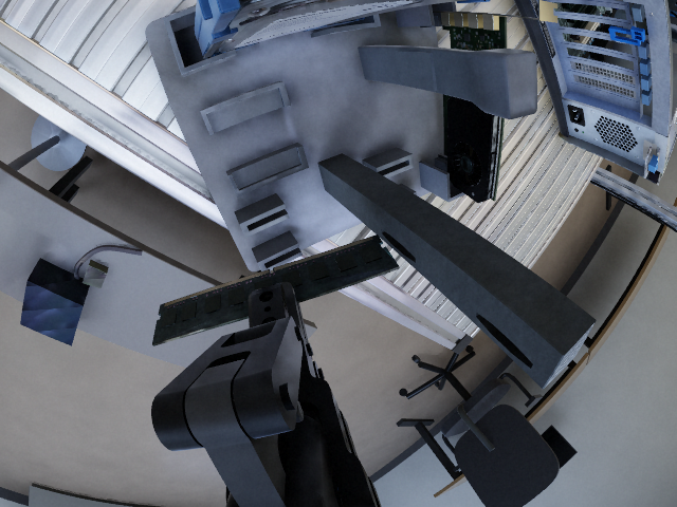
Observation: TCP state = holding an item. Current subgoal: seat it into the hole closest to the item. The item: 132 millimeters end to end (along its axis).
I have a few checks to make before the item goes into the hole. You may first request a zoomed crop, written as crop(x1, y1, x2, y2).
crop(190, 160, 480, 450)
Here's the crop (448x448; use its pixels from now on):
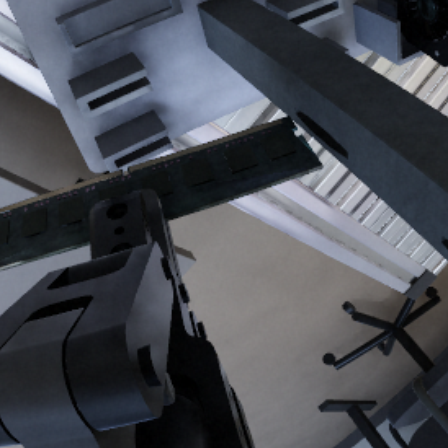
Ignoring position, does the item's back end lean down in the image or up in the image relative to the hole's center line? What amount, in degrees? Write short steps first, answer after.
Leading end at x=305, y=140
50 mm back along its center line: x=163, y=186
If it were straight, that would be at x=170, y=205
The difference has a component of 20.8 px up in the image
At about 3.1 px/mm, that's 20.8 / 3.1 = 6.7 mm
Its back end leans asin(6.7 / 50) = 8° that way, so its leading end points down in the image
Answer: up, 8°
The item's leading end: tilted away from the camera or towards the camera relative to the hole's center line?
towards
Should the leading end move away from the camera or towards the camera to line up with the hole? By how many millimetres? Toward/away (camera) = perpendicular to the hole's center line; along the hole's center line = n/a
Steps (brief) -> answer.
Leading end at x=305, y=140, hole at x=319, y=132
Gap along the axis ≈ 7.7 mm
Pushed straight in, it lands at x=324, y=130
Its miss has a component of 4.6 px towards the camera
Scale that way ≈ 1.14 px/mm
Offset = 4.6 / 1.14 = 4.0 mm
Answer: away, 4.0 mm
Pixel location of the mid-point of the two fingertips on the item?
x=130, y=227
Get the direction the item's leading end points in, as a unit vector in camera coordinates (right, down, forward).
[0.95, -0.31, 0.09]
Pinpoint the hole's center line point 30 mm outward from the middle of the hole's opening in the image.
x=244, y=168
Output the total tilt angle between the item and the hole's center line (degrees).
10°
